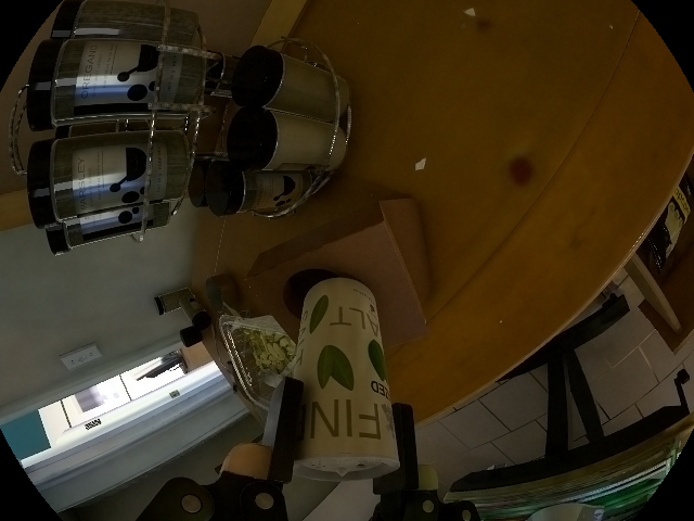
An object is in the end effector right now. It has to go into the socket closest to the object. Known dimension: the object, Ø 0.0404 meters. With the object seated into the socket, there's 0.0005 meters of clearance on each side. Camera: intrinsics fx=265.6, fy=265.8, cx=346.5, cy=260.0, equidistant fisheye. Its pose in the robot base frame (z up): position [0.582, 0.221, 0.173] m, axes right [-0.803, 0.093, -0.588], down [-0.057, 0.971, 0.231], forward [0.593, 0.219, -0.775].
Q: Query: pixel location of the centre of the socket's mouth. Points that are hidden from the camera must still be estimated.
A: (317, 299)

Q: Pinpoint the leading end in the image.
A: (339, 304)

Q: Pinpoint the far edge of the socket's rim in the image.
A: (315, 324)

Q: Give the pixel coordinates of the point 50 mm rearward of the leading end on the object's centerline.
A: (340, 379)

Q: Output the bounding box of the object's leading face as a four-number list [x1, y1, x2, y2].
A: [304, 275, 374, 328]

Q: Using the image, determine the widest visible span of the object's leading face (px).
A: 70 px

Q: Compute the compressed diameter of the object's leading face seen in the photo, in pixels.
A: 53 px

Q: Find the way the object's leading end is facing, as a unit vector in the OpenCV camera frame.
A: [-0.03, -0.52, 0.85]

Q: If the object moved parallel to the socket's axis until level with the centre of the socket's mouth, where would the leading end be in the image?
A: (339, 301)

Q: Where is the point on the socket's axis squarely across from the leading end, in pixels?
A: (317, 302)

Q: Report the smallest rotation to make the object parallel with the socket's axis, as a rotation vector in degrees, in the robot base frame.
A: [2, 2, 0]

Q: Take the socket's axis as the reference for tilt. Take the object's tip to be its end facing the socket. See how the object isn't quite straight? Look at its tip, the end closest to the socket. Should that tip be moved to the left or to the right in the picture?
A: Right

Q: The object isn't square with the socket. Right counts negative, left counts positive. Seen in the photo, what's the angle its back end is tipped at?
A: -3°

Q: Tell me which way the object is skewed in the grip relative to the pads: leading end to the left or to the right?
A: left

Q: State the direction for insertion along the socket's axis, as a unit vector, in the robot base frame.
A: [0.52, -0.30, -0.80]

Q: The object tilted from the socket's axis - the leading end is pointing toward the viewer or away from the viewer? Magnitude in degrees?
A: toward, 1°
